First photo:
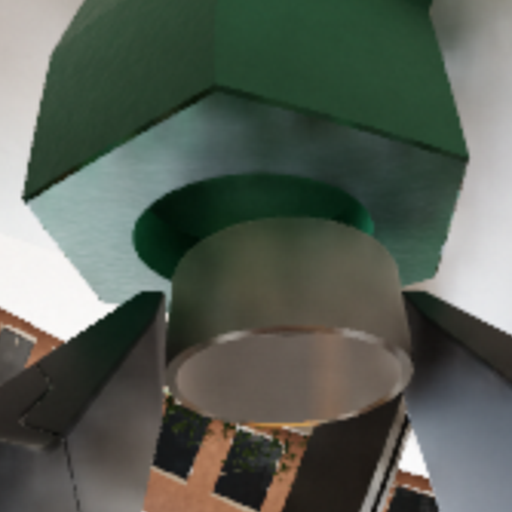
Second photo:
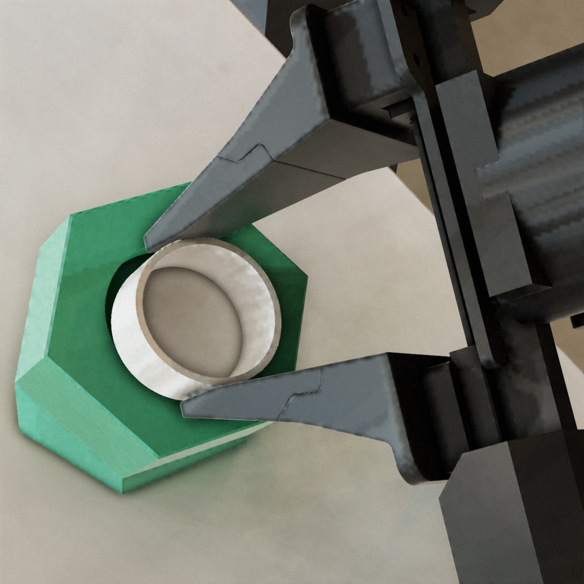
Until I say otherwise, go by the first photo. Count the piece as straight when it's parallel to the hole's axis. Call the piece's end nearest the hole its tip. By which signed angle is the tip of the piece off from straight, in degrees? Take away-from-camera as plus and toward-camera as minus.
+6°
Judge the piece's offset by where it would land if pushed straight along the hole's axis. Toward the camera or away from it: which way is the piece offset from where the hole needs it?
Away
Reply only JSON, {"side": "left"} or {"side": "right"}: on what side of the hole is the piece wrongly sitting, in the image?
{"side": "right"}
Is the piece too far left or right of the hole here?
right
